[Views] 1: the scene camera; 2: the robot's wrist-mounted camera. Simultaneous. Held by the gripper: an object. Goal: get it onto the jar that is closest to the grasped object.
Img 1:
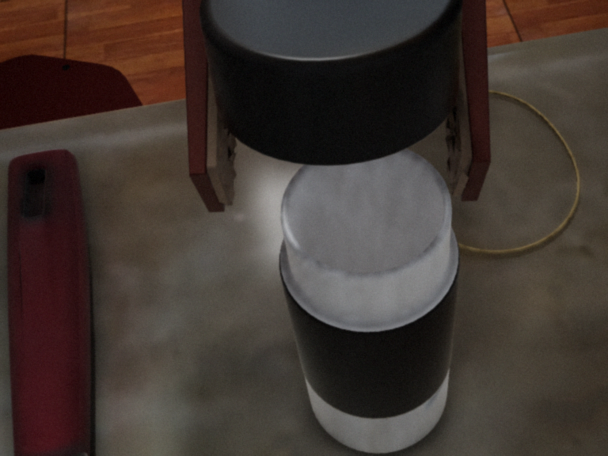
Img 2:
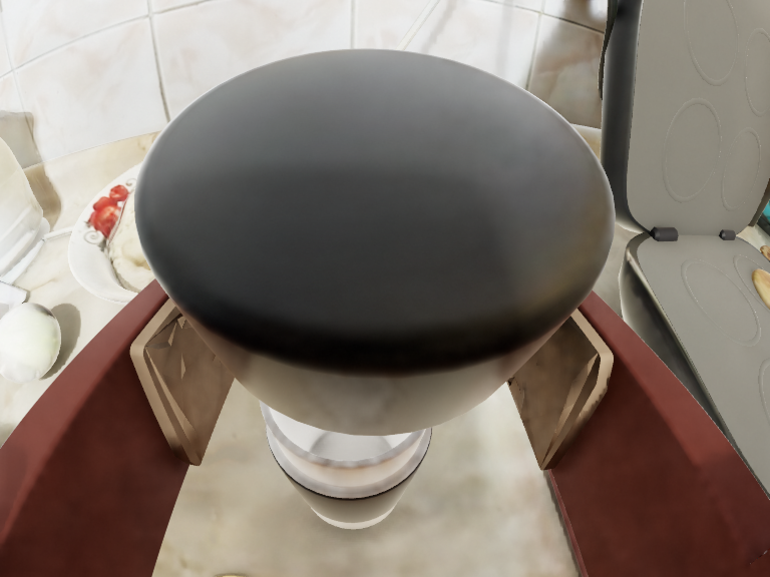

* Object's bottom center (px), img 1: (336, 88)
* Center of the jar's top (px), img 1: (365, 204)
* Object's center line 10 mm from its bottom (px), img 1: (333, 46)
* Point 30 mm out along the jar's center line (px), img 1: (361, 121)
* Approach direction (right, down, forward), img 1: [0.09, 0.57, 0.81]
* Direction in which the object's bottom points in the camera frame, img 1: [0.09, 0.71, 0.70]
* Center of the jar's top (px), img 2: (346, 380)
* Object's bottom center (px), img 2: (372, 258)
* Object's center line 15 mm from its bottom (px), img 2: (376, 176)
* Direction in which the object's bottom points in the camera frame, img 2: [-0.06, 0.56, 0.83]
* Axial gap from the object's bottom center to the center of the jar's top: 38.7 mm
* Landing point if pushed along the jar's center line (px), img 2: (367, 387)
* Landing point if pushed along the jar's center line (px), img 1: (345, 199)
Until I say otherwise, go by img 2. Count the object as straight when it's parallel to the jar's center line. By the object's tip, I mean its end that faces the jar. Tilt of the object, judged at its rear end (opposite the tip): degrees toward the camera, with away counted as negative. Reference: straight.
10°
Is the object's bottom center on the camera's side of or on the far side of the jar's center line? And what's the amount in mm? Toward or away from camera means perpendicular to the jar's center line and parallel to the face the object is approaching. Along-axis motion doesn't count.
2.1 mm to the camera's side
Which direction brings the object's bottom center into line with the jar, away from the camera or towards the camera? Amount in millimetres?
2.1 mm away
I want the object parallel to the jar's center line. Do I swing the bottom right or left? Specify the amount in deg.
0°
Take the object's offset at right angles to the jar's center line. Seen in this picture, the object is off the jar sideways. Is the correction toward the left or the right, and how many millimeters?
Toward the left, 4.8 mm
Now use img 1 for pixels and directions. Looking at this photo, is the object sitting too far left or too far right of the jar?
It's sitting too far left.
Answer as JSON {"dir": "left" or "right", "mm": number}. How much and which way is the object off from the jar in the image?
{"dir": "left", "mm": 4.9}
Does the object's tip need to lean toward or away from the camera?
It needs to lean away from the camera.
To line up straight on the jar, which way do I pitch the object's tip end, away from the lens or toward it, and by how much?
Away from the lens, 10°
